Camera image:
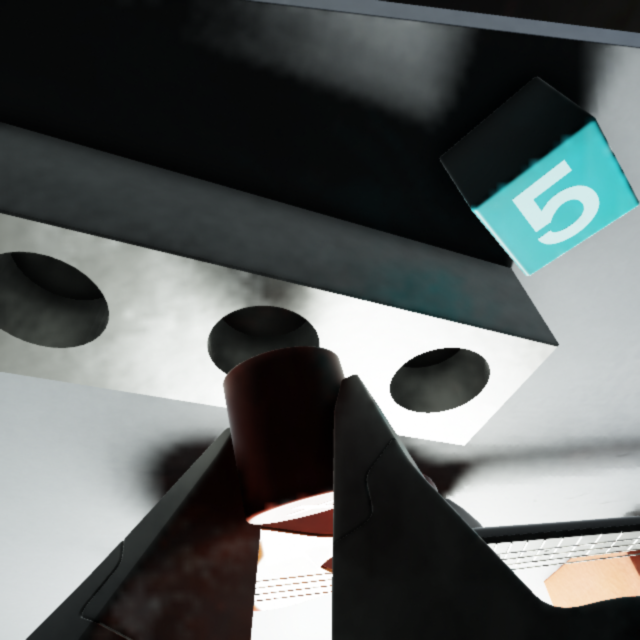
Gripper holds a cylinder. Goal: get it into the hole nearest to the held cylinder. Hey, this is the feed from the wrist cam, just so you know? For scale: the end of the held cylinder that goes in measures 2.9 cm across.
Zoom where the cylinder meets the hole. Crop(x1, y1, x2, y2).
crop(130, 200, 500, 570)
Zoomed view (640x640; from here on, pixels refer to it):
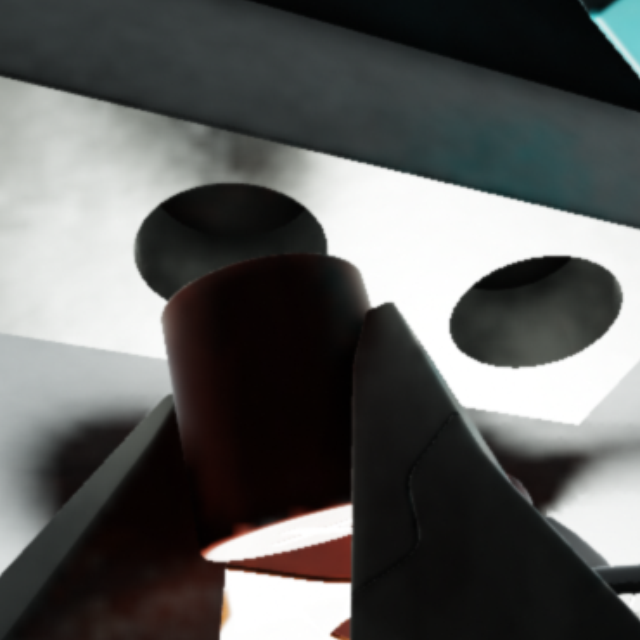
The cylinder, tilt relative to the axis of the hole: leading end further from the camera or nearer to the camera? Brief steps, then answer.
If it were straight, the cylinder would be seen about 48° from end-on
It's seen about 67° from end-on
Its rear end leans 67 - 48 = 19° further from the camera, so its leading end points nearer to the camera
So: Nearer
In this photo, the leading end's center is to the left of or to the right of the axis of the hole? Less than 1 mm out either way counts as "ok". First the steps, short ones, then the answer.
Leading end at [262, 297], hole at [231, 255]
Gap along the axis ≈ 11.2 mm
Pushed straight in, it lands at [262, 242]
Its miss has a component of 30.2 px to the right
Scale that way ≈ 6.55 px/mm
Offset = 30.2 / 6.55 = 4.6 mm
So: Right
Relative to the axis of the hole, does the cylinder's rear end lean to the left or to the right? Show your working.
Leading end at [262, 297]
30 mm back along its center line: [311, 513]
If it were straight, that would be at [264, 492]
The difference has a component of 50.9 px to the right
At about 8.33 px/mm, that's 50.9 / 8.33 = 6.1 mm
Its rear end leans asin(6.1 / 30) = 12° that way, so its leading end points to the left
So: Right
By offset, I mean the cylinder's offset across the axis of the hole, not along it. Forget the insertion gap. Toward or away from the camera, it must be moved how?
Away from the camera
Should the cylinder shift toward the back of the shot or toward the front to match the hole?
Toward the back
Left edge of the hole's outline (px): [133, 255]
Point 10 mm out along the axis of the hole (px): [230, 304]
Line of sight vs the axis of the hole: 45 degrees
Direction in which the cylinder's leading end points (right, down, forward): [-0.24, -0.85, 0.46]
